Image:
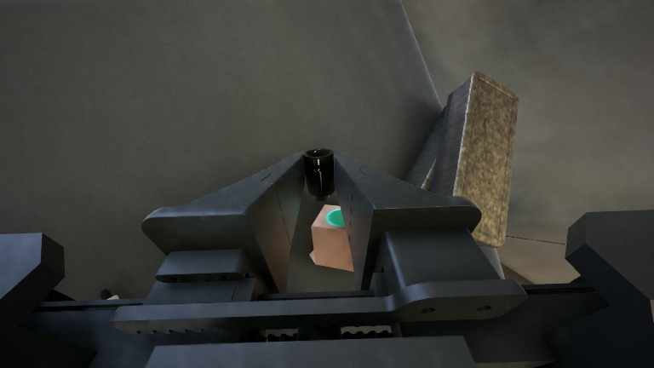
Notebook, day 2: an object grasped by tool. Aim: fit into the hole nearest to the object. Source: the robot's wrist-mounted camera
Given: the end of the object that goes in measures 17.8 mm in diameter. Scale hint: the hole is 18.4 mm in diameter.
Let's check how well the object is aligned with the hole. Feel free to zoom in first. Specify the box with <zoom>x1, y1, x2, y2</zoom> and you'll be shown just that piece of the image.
<zoom>260, 110, 390, 240</zoom>
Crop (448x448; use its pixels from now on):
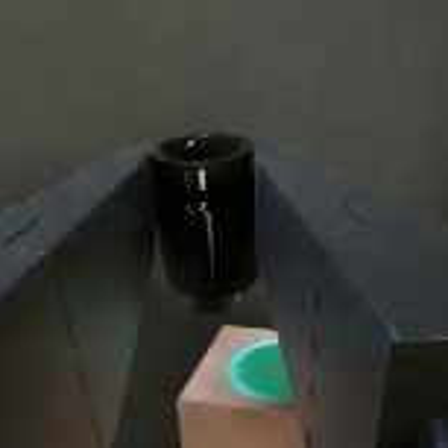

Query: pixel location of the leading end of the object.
(214, 302)

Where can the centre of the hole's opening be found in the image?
(283, 367)

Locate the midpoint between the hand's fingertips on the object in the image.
(208, 162)

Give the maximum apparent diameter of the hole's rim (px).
94 px

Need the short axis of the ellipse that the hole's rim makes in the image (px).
52 px

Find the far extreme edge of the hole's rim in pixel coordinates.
(280, 343)

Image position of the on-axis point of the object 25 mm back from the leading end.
(204, 172)

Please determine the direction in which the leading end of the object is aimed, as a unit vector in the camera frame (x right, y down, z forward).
[0.06, 0.90, 0.42]

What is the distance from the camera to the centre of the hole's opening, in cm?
14.1 cm

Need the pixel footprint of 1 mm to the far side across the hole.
2.8

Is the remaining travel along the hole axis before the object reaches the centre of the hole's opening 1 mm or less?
No

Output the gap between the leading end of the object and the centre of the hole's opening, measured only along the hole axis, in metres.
0.017 m

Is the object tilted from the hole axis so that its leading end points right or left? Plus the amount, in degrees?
0°

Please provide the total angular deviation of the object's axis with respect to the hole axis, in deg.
1°
